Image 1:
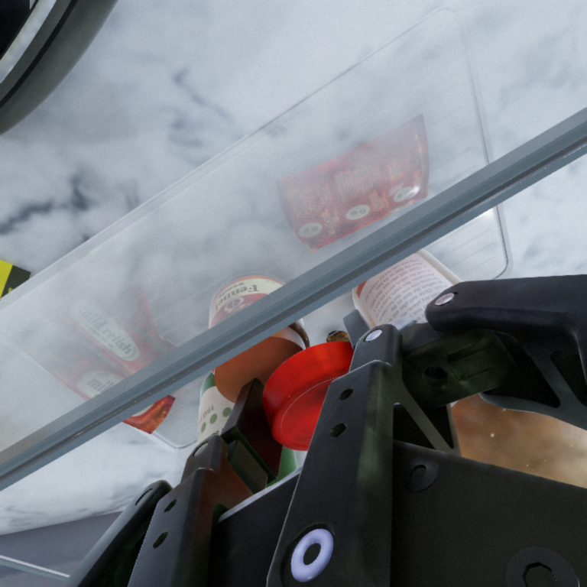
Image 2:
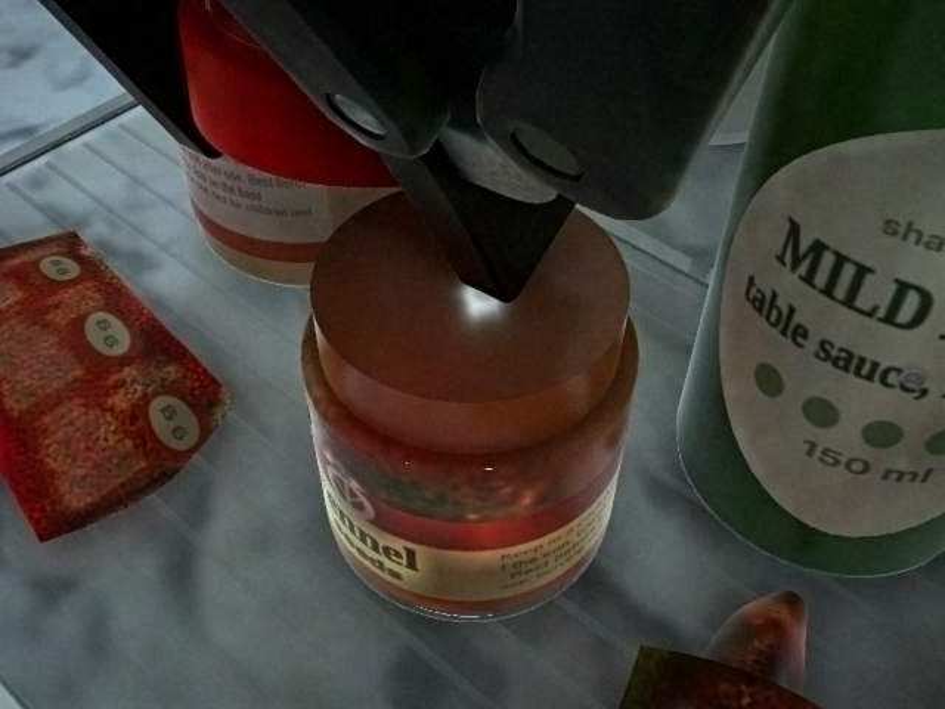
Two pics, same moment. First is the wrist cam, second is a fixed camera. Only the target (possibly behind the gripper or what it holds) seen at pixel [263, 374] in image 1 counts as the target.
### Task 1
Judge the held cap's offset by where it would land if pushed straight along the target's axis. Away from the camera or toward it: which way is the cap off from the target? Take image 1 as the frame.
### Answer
toward

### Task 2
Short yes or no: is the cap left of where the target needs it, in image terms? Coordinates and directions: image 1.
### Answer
No

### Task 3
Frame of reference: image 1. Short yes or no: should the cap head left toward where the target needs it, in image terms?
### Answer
Yes

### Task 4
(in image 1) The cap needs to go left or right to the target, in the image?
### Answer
Left

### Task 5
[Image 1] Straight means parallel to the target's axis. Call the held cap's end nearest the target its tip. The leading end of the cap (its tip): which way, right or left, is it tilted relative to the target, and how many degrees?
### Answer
Left, 6°

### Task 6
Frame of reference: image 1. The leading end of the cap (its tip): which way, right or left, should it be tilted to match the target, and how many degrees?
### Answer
Right, 6°

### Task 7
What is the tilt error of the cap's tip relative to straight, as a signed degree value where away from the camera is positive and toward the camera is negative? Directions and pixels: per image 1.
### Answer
-5°

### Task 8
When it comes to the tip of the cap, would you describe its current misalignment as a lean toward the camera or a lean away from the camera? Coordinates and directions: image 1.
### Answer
Toward

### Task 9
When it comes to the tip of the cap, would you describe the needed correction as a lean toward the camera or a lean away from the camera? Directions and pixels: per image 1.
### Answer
Away
